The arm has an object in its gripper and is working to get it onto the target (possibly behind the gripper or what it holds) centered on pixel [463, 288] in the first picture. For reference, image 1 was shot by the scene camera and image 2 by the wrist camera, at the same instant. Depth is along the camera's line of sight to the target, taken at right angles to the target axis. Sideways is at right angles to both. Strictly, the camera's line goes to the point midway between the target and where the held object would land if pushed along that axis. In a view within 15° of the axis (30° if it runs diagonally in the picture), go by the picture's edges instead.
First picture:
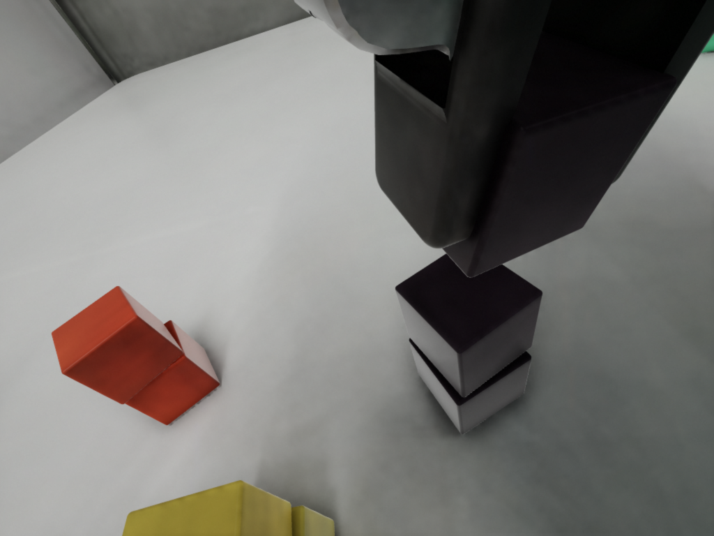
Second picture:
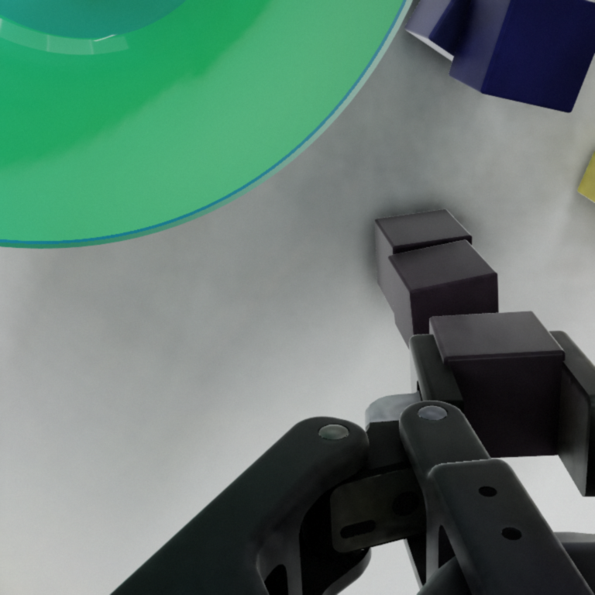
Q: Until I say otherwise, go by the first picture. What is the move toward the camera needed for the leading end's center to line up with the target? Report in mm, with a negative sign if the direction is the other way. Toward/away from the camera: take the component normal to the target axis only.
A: -0.9

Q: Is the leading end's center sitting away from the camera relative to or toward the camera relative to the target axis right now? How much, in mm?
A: toward, 0.9 mm

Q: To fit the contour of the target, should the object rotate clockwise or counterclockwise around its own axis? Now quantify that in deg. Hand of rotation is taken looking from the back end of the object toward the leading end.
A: counterclockwise, 5.1°

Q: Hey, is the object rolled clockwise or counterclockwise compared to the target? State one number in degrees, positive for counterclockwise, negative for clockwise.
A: -5.1

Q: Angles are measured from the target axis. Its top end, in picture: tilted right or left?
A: right

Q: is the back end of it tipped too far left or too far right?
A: right

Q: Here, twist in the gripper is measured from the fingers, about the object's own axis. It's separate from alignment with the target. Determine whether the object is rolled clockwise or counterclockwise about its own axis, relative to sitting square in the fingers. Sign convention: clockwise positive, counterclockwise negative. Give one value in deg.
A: -1.4
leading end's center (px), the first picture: (480, 210)
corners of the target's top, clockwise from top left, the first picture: (392, 286), (466, 238), (545, 291), (458, 354)
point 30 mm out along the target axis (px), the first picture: (457, 188)
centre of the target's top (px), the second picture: (456, 321)
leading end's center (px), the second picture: (480, 359)
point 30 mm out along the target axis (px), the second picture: (497, 379)
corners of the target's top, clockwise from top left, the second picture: (409, 291), (499, 272), (501, 349), (416, 367)
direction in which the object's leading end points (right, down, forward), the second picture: [0.05, -0.33, 0.94]
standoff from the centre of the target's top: 25.1 mm
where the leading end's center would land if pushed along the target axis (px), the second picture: (447, 312)
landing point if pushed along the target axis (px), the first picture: (480, 291)

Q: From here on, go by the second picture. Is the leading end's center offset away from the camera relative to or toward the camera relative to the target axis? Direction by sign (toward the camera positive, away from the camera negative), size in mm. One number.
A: 4.2

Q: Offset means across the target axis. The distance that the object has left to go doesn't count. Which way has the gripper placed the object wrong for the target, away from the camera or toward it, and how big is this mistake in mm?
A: Toward the camera, 4.2 mm.

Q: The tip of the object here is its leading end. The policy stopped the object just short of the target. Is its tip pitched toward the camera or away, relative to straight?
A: Its tip is pitched away from the camera.

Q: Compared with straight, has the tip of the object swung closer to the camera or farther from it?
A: farther
